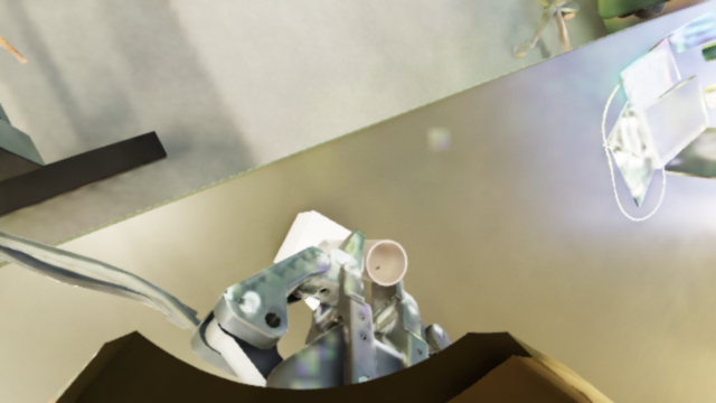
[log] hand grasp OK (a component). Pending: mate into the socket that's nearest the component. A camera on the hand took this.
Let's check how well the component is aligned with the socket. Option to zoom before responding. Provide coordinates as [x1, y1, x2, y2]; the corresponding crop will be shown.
[280, 170, 440, 330]
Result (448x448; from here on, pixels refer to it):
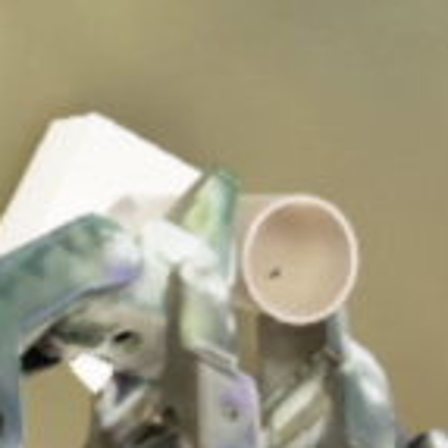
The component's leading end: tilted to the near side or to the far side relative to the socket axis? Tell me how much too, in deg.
7° to the far side
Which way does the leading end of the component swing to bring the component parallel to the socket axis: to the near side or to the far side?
Near side
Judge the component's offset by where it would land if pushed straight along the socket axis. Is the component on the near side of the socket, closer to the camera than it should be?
Yes
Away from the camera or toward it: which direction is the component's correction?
Away from the camera.
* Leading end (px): (168, 237)
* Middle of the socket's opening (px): (138, 234)
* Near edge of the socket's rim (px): (99, 228)
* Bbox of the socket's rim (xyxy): [99, 192, 175, 275]
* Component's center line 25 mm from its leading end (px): (196, 242)
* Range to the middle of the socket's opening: 29.1 cm
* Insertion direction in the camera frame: [-0.45, 0.09, 0.89]
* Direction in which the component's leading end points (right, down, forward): [-0.34, 0.11, 0.93]
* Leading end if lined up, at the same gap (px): (177, 240)
